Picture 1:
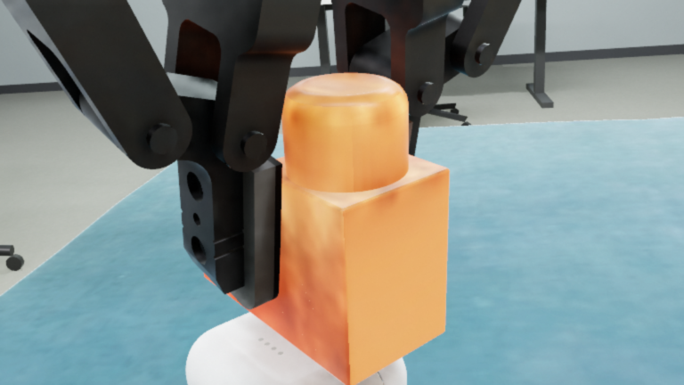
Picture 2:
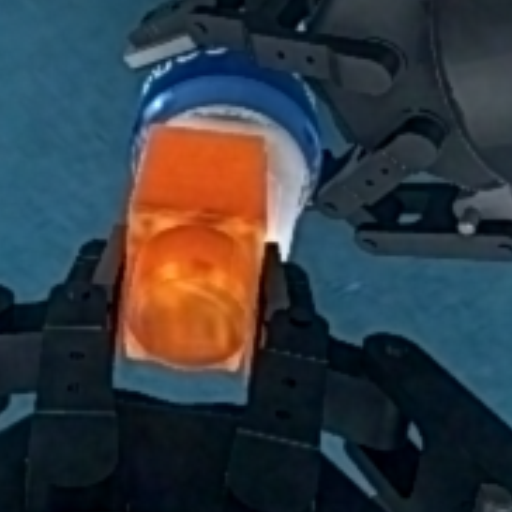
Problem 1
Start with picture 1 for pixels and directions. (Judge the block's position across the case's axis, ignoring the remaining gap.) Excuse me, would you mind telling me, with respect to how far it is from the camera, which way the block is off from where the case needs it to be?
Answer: Too near the camera
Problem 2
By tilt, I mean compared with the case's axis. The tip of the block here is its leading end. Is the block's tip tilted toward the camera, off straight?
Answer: No.
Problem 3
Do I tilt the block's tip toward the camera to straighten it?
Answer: Yes.
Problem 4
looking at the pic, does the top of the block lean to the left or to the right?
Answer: right
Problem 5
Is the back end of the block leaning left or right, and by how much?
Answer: Right, 1.6°
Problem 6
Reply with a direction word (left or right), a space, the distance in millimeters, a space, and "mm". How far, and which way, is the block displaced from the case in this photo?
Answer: right 7 mm
